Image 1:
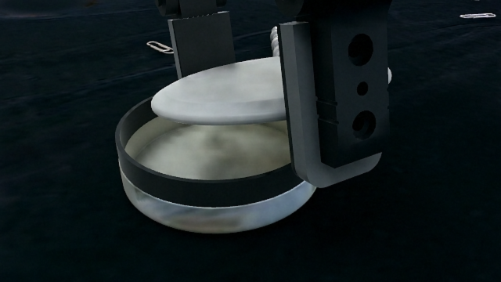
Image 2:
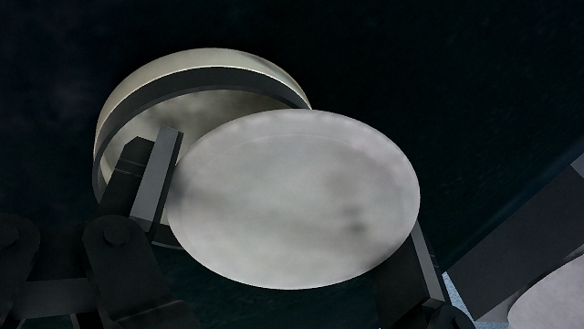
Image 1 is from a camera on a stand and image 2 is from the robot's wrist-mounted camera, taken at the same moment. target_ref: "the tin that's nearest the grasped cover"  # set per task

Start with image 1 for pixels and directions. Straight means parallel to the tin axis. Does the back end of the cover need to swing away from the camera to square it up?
No
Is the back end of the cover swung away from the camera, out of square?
Yes
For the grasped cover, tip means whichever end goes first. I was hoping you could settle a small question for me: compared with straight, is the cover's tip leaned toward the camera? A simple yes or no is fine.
Yes
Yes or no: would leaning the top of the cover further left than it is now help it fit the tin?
no
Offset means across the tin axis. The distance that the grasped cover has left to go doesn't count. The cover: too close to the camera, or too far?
Too close
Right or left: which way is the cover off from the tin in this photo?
It's off to the right.
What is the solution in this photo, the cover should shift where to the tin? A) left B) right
A
